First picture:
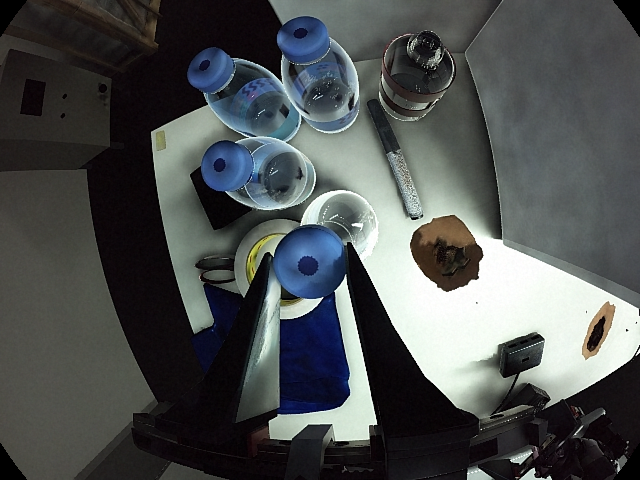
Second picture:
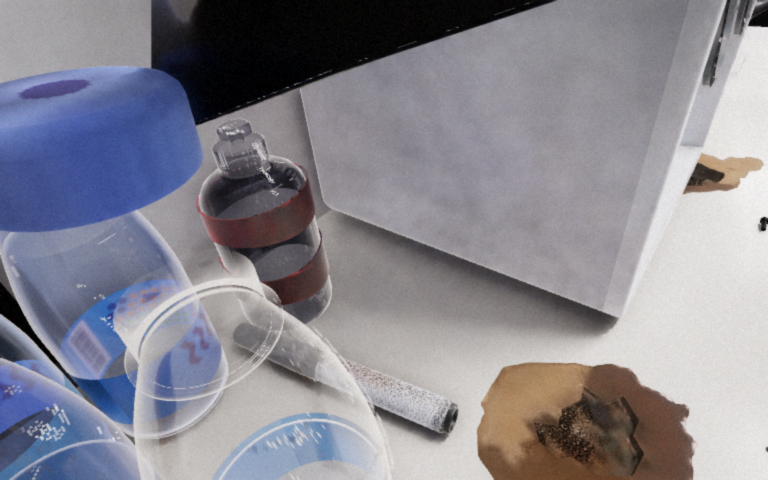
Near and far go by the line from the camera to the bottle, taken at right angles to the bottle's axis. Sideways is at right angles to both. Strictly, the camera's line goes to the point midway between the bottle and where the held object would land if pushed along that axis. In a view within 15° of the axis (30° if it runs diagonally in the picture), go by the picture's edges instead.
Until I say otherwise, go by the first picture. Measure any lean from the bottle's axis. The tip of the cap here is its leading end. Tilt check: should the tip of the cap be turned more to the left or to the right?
right
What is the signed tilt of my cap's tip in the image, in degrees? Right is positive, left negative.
-3.7°
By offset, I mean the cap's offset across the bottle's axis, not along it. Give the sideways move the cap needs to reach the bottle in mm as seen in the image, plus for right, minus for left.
+3.8 mm
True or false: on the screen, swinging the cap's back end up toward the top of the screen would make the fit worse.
False
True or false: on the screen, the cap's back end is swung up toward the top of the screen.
False
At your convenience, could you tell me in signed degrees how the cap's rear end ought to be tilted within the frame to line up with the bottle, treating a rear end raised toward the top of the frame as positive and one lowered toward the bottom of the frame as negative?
+2.0°
